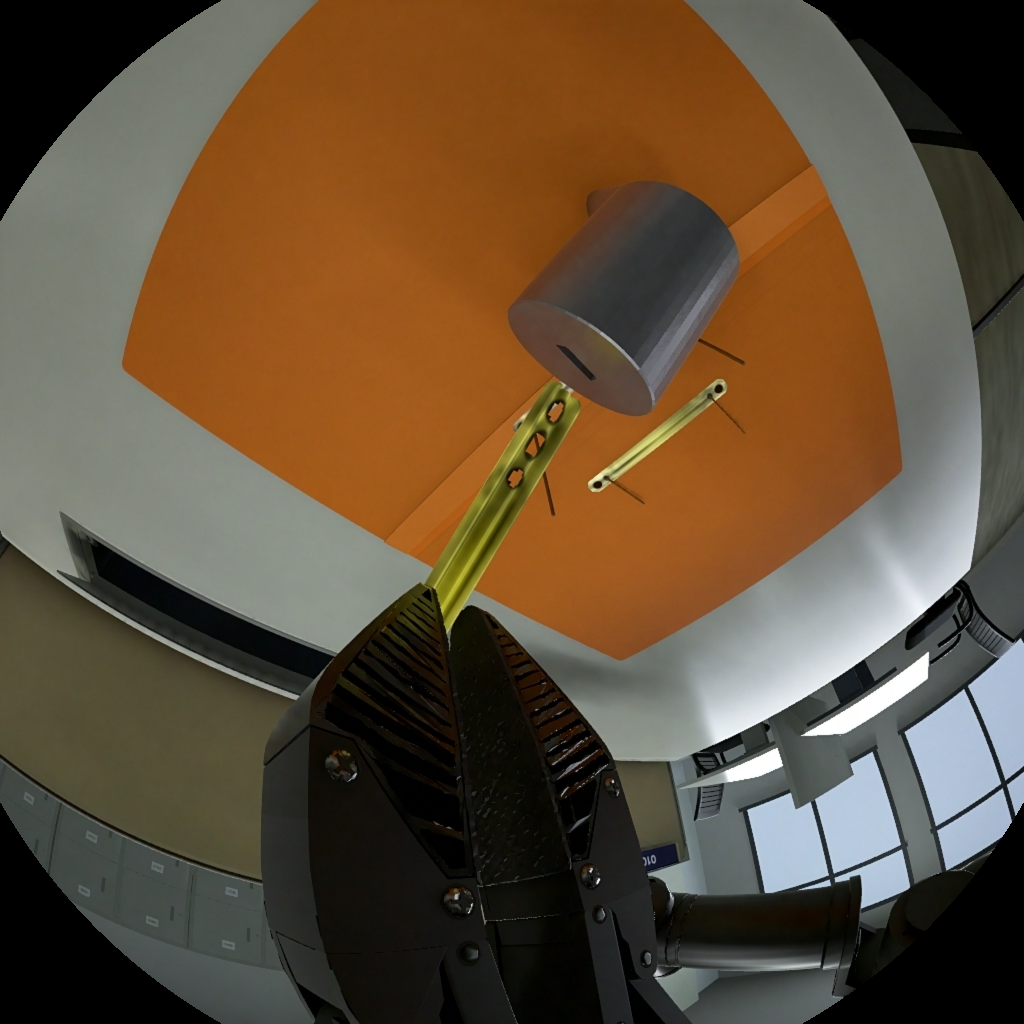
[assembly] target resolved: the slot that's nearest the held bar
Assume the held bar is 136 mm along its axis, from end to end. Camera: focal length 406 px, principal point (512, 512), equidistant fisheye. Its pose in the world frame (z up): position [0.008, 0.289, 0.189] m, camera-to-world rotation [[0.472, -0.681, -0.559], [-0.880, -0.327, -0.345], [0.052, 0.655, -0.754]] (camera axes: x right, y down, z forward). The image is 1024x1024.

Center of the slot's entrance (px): (577, 363)
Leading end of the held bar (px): (568, 392)
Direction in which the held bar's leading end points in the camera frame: [0.51, -0.85, 0.07]
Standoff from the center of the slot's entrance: 10.5 mm
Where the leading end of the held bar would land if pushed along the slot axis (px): (589, 364)
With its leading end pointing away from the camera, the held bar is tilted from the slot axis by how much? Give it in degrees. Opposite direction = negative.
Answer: 6
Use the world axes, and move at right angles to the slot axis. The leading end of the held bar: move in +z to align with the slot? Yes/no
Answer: No
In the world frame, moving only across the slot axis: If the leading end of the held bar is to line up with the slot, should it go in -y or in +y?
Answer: +y
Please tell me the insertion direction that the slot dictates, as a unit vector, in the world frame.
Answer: [0.85, -0.24, -0.48]
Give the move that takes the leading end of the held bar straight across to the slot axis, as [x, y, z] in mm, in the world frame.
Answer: [-2.4, 1.4, -4.9]
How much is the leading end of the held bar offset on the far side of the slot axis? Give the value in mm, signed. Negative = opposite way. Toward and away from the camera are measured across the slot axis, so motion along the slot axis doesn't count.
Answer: -4.7
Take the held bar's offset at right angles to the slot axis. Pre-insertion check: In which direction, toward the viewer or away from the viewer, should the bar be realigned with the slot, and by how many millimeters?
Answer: Away from the viewer, 4.7 mm
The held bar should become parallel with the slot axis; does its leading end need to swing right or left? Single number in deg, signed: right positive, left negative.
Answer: 4
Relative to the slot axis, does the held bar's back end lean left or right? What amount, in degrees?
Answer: Right, 4°
